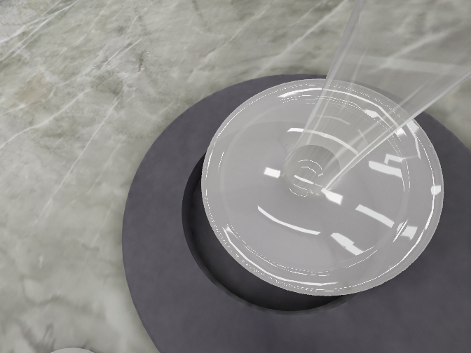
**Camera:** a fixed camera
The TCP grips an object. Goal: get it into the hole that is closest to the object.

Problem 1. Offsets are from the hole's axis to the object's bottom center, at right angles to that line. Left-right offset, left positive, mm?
-8.2 mm
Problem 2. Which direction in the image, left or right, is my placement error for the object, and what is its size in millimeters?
Right, 8.2 mm
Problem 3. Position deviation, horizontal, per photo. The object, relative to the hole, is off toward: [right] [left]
Right
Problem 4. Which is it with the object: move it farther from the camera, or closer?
Move it closer to the camera, 6.5 mm.
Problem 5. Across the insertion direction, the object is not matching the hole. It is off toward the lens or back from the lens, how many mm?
Back from the lens, 6.5 mm.
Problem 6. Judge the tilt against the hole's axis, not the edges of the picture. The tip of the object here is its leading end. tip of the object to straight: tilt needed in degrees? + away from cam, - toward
-14°
